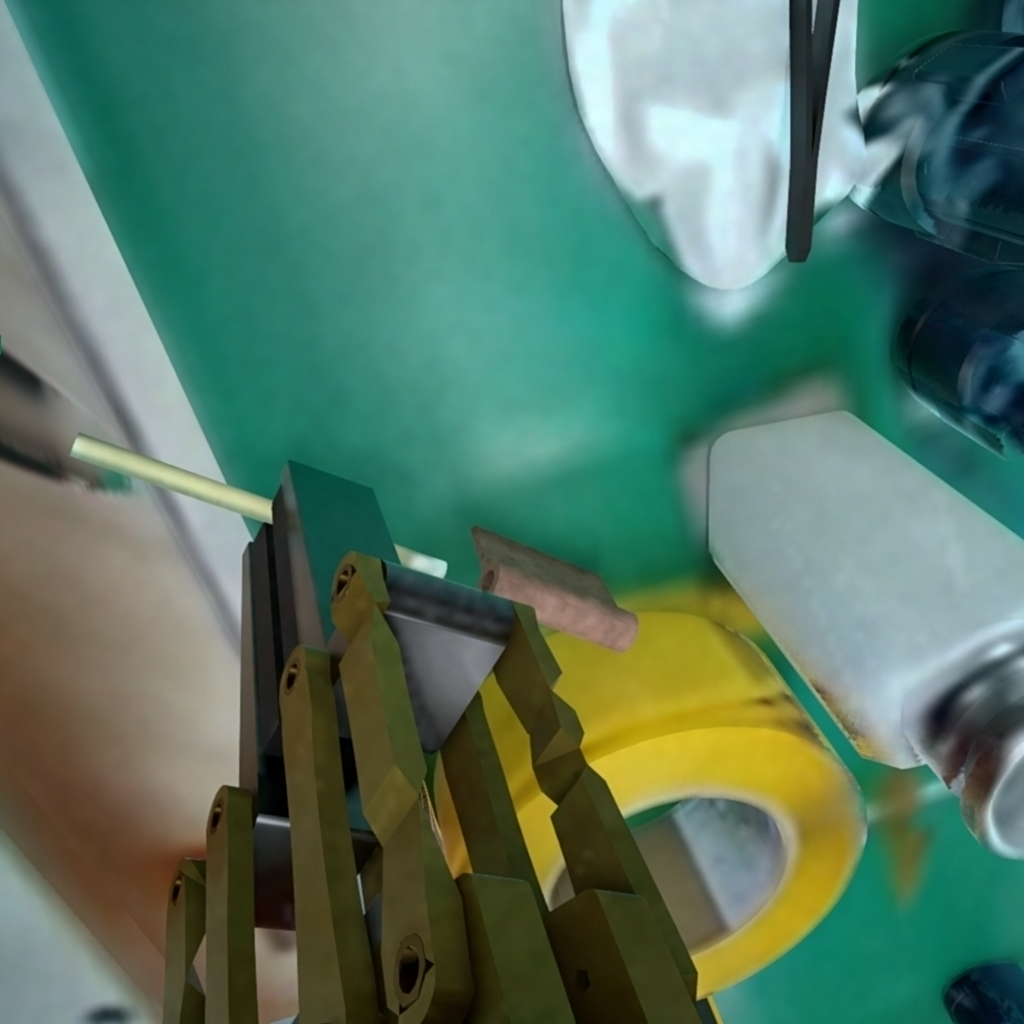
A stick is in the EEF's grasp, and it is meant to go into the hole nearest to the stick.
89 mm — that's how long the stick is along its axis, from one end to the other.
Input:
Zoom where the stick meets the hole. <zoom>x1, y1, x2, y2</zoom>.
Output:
<zoom>350, 520, 510, 680</zoom>
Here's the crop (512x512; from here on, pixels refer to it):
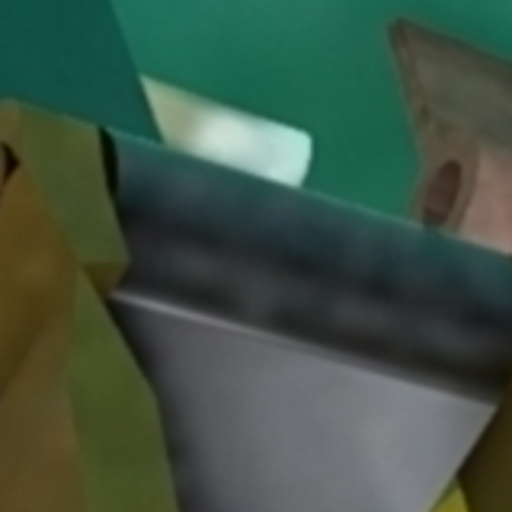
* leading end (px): (295, 165)
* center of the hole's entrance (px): (442, 195)
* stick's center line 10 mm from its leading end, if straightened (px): (182, 124)
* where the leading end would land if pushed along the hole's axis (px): (446, 221)

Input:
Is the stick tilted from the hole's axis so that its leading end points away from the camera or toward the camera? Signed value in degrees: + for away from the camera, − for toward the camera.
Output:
0

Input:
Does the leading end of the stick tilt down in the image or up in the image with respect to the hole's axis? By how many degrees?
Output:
1 deg up

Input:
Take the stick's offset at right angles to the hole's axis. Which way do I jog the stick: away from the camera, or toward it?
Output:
away

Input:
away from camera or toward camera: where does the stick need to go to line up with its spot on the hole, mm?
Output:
away from camera, 2.7 mm
